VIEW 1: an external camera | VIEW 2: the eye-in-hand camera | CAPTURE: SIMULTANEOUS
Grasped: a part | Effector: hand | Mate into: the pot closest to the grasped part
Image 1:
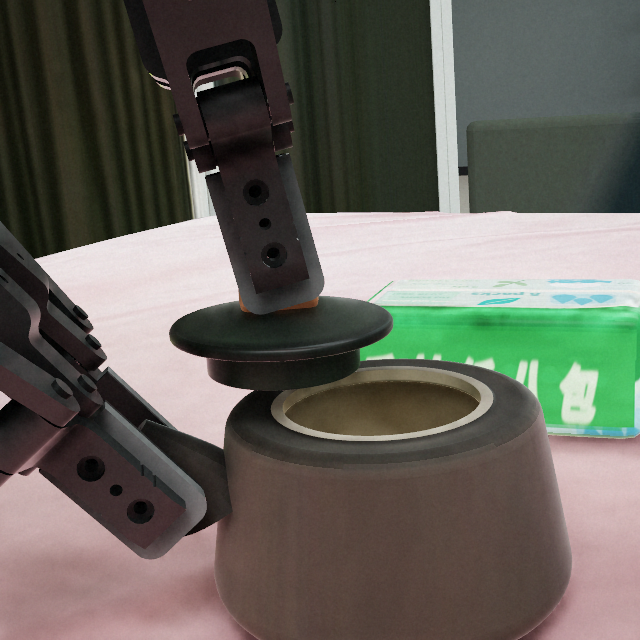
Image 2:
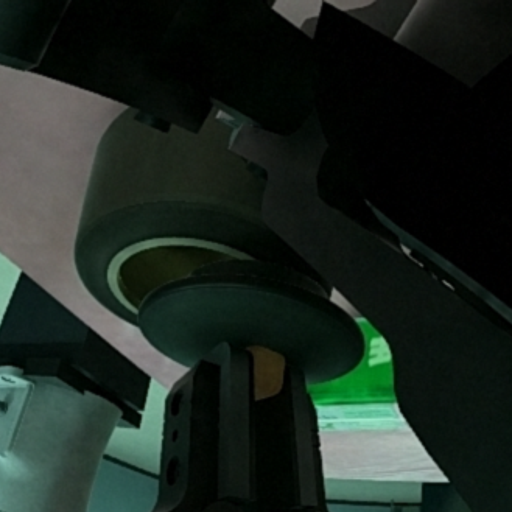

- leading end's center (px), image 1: (284, 366)
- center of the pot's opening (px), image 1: (380, 399)
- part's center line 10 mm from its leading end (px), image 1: (282, 331)
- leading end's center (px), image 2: (256, 303)
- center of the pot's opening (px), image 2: (196, 296)
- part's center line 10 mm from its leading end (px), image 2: (250, 335)
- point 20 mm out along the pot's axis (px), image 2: (185, 352)
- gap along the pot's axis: 10.1 mm
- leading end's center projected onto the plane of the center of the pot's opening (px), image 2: (260, 274)
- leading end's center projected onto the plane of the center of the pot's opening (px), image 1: (287, 401)
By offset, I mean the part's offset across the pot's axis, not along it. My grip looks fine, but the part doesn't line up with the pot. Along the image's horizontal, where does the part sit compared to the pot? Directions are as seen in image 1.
To the left of it.
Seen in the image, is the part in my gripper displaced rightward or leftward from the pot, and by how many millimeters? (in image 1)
Leftward, 25.7 mm
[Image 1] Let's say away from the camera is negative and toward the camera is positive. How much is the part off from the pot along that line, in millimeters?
-4.4 mm
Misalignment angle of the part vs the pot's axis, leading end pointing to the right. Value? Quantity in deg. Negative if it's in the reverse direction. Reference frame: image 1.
-2
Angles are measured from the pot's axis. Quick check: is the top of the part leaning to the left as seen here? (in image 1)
No.
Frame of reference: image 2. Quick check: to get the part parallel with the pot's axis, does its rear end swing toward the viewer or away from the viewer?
toward
